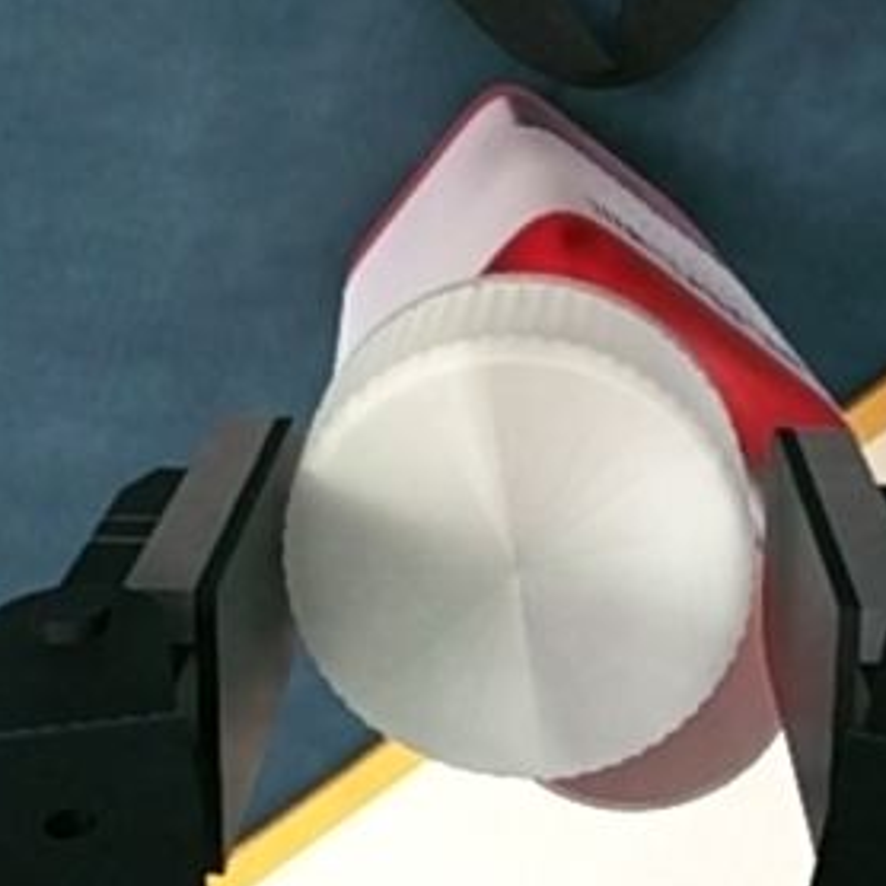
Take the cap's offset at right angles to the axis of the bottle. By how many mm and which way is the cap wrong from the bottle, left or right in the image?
6.3 mm left

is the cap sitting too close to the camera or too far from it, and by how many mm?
too close to the camera, 22.7 mm

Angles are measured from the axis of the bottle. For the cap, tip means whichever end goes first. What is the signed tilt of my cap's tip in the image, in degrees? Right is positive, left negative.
6°

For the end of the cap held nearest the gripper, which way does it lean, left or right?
left
